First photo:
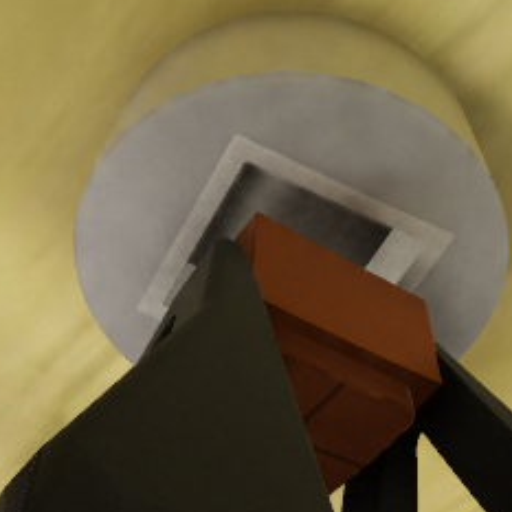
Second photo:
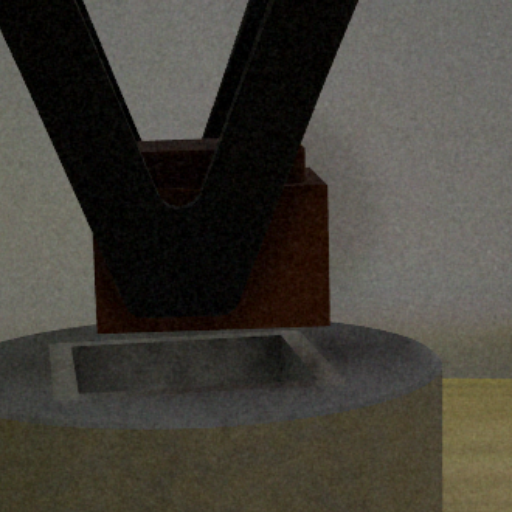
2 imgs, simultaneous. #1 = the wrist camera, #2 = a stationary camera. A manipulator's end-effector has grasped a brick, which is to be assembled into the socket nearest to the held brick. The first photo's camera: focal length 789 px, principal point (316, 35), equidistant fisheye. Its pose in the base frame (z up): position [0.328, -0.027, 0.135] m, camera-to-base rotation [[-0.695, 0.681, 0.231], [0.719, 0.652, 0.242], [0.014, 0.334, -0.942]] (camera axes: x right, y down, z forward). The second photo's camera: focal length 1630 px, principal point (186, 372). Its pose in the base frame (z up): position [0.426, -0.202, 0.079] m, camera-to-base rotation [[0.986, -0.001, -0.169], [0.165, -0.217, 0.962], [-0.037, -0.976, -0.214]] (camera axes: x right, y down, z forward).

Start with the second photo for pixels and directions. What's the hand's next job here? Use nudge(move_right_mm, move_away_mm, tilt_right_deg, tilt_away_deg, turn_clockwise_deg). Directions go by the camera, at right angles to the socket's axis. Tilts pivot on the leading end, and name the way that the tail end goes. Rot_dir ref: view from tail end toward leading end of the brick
nudge(-3.8, -2.2, 0, -1, -6)
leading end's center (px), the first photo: (287, 324)
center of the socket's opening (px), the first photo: (290, 277)
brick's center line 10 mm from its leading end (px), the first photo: (287, 366)
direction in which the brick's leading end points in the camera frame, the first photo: [-0.03, -0.34, 0.94]
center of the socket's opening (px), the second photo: (187, 362)
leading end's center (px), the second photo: (211, 311)
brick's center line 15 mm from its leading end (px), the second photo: (208, 208)
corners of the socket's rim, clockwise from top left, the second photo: (71, 346), (280, 335), (318, 379), (78, 393)
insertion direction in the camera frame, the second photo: [0.04, 0.98, 0.21]
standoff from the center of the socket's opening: 0.007 m
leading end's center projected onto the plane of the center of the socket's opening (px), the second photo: (213, 358)
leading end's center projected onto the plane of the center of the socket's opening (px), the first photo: (288, 297)
